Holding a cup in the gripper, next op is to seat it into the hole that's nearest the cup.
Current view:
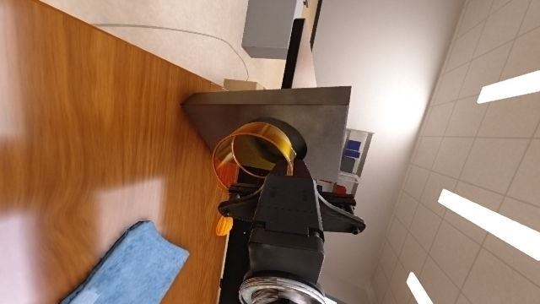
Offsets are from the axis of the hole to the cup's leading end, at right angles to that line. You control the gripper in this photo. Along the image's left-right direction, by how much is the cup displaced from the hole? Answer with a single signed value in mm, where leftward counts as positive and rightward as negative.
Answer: +10 mm
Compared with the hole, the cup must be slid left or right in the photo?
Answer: Right
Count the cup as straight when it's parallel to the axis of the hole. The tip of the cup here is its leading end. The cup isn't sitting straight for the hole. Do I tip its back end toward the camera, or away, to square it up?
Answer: Away
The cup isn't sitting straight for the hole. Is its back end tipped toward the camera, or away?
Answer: Toward
